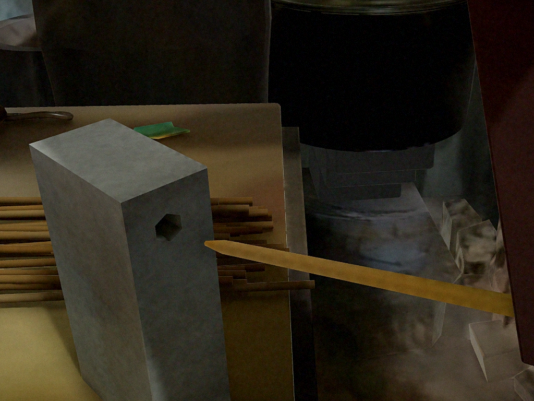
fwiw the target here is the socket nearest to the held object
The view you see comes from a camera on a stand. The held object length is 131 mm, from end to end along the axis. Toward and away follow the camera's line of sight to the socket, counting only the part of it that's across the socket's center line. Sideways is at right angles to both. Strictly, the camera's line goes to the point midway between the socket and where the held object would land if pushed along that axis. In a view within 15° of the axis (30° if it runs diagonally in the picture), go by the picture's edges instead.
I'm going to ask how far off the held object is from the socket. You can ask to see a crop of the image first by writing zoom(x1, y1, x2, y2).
zoom(150, 180, 300, 330)
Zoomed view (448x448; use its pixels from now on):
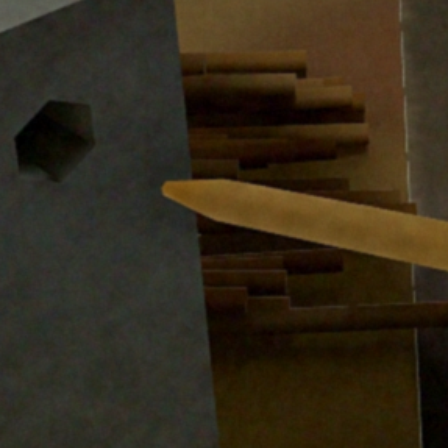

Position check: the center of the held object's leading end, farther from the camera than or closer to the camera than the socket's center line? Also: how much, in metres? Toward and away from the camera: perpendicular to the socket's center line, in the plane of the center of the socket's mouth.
farther, 0.0013 m

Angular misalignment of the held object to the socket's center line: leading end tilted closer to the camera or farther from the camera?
farther

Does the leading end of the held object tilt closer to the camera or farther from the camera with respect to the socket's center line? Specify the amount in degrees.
farther, 11°

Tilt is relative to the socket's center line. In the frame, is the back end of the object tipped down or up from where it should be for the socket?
up

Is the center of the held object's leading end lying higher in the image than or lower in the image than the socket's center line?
higher

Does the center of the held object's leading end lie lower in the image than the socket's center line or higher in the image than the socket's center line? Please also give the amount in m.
higher, 0.0018 m
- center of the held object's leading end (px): (168, 188)
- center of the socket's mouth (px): (55, 141)
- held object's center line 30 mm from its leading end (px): (383, 232)
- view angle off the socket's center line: 42°
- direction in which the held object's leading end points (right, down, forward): [-0.64, -0.07, 0.77]
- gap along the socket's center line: 0.0148 m
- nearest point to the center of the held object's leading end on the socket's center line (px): (148, 200)
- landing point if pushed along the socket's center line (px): (74, 131)
